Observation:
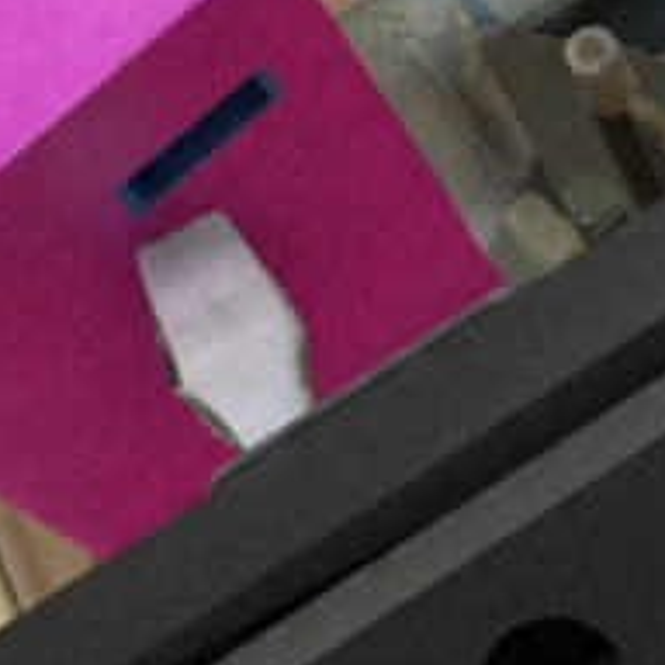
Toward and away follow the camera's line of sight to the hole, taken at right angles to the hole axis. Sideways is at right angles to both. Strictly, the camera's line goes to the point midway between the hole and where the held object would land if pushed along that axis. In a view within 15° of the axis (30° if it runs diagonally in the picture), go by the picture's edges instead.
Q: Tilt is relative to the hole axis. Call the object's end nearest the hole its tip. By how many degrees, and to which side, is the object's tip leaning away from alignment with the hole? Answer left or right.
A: 8.5 degrees, right

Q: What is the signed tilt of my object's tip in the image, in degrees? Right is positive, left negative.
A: 8.5°

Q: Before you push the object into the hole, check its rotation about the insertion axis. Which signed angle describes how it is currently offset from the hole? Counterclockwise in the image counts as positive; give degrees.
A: -7.0°

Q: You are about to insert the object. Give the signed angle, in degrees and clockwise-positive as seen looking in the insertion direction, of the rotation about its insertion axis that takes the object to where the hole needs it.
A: -7.0°

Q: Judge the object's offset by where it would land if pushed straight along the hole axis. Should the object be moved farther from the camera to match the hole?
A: No

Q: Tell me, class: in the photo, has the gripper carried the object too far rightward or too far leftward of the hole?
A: It has carried it too far leftward.

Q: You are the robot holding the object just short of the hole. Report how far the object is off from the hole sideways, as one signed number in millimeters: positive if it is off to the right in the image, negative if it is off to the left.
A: -7 mm
